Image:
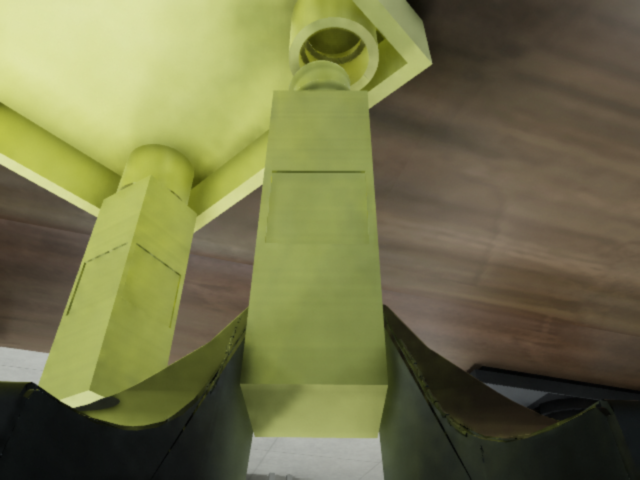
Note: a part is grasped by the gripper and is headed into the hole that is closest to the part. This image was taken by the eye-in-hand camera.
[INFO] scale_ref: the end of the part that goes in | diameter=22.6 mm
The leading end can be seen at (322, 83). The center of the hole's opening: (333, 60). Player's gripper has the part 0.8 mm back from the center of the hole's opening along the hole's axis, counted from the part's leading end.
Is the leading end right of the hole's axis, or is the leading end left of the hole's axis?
left
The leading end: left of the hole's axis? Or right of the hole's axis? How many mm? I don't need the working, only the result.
left, 4 mm
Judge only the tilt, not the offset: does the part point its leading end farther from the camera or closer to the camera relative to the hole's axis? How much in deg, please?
0°
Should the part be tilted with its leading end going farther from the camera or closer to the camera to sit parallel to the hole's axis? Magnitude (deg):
0°
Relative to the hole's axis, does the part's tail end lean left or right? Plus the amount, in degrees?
left, 1°
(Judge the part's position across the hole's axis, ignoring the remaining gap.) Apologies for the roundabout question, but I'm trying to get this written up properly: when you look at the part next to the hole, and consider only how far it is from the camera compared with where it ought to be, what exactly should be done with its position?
Move it closer to the camera
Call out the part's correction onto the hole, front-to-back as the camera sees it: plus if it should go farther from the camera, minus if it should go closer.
-9 mm
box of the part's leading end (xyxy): [294, 58, 350, 106]
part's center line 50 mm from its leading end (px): (320, 178)
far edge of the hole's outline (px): (333, 90)
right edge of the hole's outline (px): (369, 59)
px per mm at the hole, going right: 2.8
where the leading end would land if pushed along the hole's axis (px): (322, 82)
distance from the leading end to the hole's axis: 10 mm
